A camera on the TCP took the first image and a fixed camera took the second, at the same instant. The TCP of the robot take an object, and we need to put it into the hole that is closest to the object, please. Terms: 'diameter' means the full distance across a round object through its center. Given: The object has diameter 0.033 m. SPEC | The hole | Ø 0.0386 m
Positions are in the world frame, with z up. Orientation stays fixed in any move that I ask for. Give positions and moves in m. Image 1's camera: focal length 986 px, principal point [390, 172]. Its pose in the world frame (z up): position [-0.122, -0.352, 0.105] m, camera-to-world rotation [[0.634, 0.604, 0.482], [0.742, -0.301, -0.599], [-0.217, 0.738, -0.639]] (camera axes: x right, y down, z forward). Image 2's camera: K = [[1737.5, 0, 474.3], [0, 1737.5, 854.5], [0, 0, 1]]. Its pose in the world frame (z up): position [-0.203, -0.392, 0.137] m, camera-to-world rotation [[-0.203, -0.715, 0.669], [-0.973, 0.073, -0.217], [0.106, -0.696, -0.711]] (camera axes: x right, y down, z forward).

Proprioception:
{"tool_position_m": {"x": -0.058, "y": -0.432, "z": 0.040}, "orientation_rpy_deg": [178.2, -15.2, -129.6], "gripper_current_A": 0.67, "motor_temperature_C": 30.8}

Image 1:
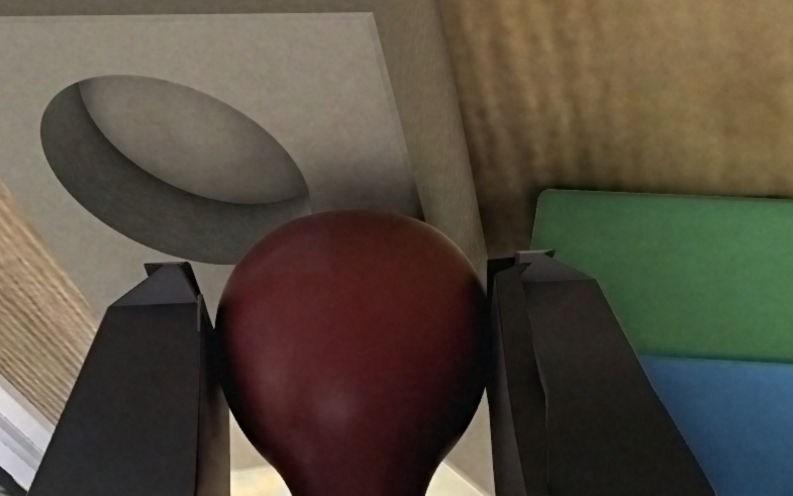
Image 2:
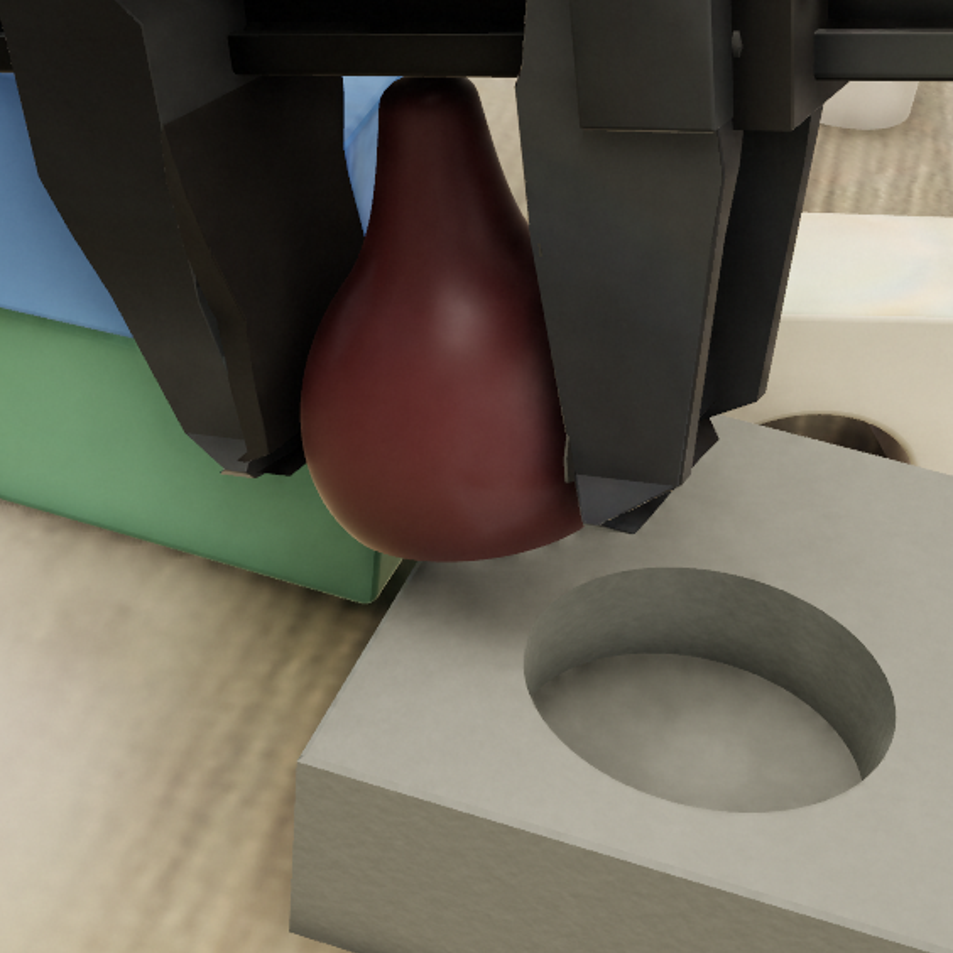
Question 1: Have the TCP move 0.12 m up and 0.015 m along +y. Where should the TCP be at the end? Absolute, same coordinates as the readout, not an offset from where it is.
{"x": -0.058, "y": -0.417, "z": 0.160}
